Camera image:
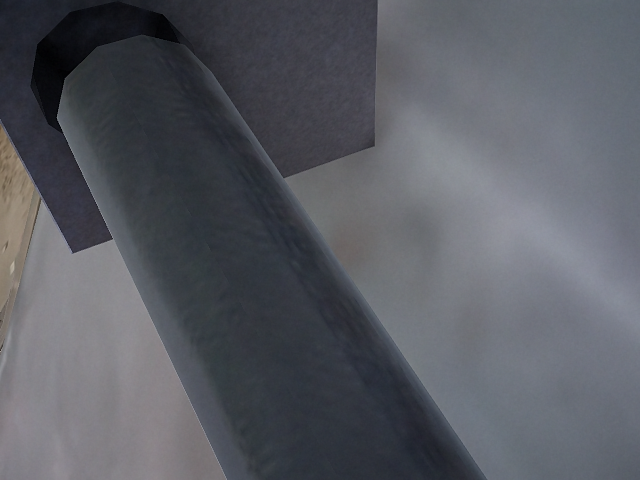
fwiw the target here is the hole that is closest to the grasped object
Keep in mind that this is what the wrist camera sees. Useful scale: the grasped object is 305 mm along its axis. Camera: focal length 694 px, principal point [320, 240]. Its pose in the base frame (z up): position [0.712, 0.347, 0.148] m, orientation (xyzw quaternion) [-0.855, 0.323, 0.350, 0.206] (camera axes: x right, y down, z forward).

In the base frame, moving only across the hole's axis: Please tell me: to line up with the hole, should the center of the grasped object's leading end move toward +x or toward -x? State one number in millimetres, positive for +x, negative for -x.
-1.4

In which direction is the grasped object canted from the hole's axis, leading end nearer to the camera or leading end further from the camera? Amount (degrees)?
Nearer, 2°

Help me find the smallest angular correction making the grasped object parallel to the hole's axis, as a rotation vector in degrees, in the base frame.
[-5, 0, -1]

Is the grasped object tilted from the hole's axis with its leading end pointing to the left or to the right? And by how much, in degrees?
Left, 4°

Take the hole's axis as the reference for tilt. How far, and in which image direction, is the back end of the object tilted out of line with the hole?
4° to the right

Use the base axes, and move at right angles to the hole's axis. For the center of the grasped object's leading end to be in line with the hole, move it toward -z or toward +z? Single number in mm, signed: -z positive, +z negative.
-1.4

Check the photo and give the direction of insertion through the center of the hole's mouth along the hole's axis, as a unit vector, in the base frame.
[0.00, 1.00, 0.00]

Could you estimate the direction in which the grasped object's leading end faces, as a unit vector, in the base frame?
[-0.02, 1.00, 0.08]

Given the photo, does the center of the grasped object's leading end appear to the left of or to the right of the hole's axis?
Right

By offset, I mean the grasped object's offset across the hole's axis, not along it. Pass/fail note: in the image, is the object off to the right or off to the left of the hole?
Off to the right
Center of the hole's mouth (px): [120, 84]
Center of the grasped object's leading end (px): [141, 110]
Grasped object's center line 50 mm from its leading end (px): [238, 279]
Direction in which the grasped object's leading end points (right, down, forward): [-0.48, -0.70, 0.53]
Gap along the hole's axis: 10.6 mm
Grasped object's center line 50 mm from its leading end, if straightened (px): [216, 282]
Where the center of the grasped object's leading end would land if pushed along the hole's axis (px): [128, 81]
